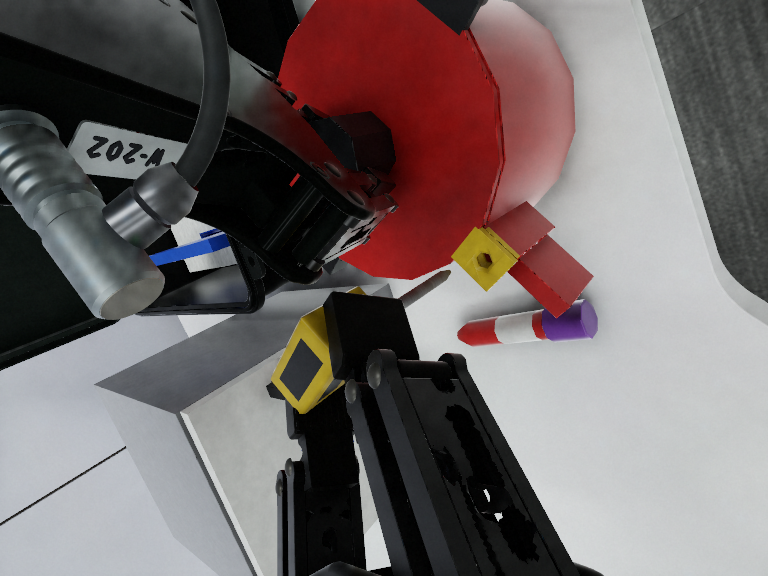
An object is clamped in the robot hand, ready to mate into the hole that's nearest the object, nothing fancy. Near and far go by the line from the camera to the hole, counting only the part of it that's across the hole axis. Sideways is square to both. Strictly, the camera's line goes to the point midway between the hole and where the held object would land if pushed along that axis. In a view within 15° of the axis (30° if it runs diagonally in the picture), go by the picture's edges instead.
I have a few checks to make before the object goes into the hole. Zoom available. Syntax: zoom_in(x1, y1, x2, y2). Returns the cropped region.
zoom_in(370, 230, 500, 360)
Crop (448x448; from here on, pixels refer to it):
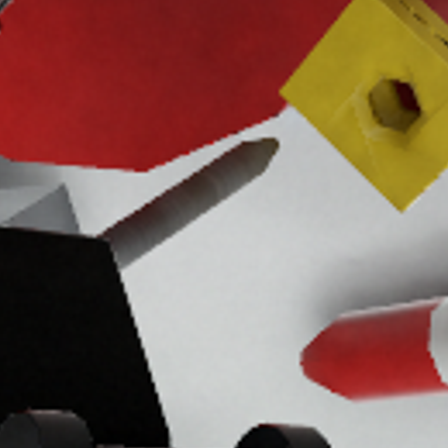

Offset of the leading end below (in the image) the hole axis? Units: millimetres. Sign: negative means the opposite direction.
-4

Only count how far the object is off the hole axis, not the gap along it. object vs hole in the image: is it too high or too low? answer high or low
high

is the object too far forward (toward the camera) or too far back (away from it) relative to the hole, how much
too far back, 4 mm

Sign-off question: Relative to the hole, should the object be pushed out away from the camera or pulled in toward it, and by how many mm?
In toward the camera, 4 mm

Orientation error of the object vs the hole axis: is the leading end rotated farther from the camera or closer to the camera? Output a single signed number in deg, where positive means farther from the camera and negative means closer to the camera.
1

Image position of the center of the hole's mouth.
(388, 108)

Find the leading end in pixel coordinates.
(274, 142)

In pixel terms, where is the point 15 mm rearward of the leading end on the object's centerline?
(198, 194)

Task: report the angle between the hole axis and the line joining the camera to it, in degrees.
33

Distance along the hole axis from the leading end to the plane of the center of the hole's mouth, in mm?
14 mm

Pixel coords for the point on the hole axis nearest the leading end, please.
(325, 155)

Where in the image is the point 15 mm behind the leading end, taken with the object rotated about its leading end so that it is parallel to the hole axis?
(197, 196)

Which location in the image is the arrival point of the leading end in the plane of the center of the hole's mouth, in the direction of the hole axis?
(339, 98)
